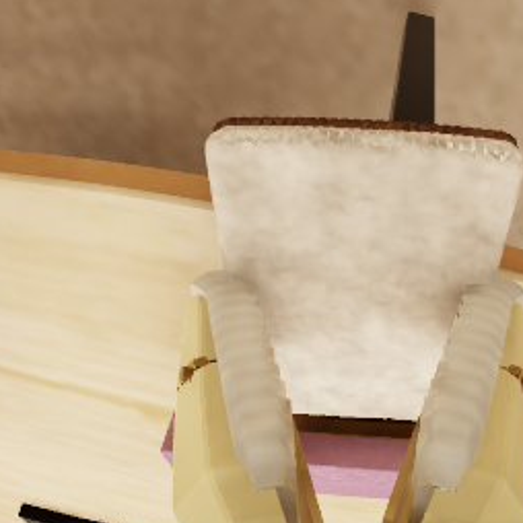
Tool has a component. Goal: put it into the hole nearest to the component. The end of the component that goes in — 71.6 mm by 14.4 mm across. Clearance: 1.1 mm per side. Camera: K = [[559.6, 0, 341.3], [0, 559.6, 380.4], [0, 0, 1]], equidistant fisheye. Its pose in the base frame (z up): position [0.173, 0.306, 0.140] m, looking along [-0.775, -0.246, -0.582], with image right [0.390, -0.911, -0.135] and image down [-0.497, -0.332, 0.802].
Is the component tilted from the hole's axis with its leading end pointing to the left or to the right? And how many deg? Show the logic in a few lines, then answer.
Leading end at (352, 404)
50 mm back along its center line: (357, 304)
If it were straight, that would be at (334, 305)
The difference has a component of 22.5 px to the right
At about 3.51 px/mm, that's 22.5 / 3.51 = 6.4 mm
Its rear end leans asin(6.4 / 50) = 7° that way, so its leading end points to the left
Answer: 7° left
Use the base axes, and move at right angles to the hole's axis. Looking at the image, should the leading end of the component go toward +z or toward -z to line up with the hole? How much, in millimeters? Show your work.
Move to the right ≈ 0.1 mm, along [0.48, -0.84, -0.27]
Move further from the camera ≈ 0.1 mm, along [-0.13, 0.23, -0.96]
z: 0.1 × -0.27 + 0.1 × -0.96 = -0.1 mm
Answer: 0.1 mm -z
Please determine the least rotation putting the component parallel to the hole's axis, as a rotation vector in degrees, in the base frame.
[0, -1, 7]
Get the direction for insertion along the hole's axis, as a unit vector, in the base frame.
[-0.87, -0.50, 0.00]
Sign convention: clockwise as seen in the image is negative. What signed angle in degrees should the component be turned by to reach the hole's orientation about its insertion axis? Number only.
-6
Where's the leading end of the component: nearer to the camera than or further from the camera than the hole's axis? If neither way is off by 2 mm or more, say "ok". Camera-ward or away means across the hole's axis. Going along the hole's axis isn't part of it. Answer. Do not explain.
ok
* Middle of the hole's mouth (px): (354, 416)
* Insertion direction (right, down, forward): [0.12, 0.60, 0.79]
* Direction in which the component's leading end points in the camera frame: [-0.01, 0.60, 0.80]
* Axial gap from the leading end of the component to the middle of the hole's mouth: 7.9 mm
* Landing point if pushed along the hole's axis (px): (354, 416)
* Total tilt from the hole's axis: 7°
